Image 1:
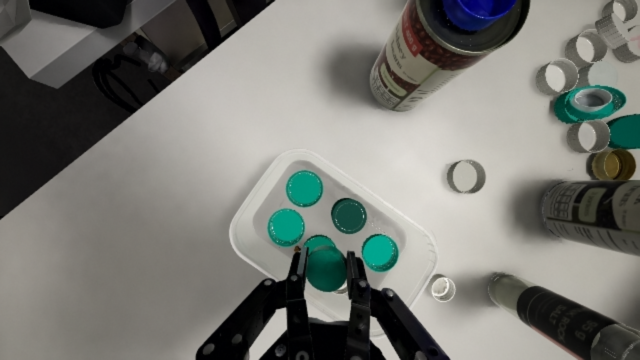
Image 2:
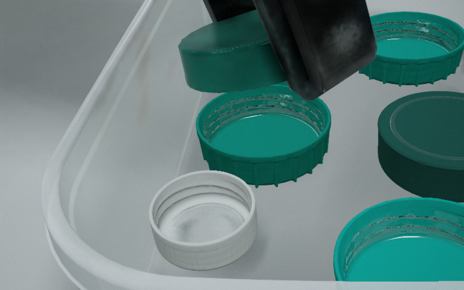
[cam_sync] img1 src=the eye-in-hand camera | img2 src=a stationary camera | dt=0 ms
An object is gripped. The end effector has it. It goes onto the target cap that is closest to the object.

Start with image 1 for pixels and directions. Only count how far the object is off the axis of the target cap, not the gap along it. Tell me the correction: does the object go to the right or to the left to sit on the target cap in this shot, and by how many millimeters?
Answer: To the left, 6.7 millimeters
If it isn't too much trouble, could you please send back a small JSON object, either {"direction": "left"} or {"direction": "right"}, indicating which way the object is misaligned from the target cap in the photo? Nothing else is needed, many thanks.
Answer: {"direction": "right"}
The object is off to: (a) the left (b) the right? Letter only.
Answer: b
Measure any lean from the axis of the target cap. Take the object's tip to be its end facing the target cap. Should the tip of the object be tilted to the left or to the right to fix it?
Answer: The tip should be tilted to the left.
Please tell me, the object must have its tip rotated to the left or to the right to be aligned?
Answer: To the left.
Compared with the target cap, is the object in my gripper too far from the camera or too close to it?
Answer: It's too far from the camera.
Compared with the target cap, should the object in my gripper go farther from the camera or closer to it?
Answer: It should go closer to the camera.
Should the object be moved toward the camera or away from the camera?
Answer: toward the camera
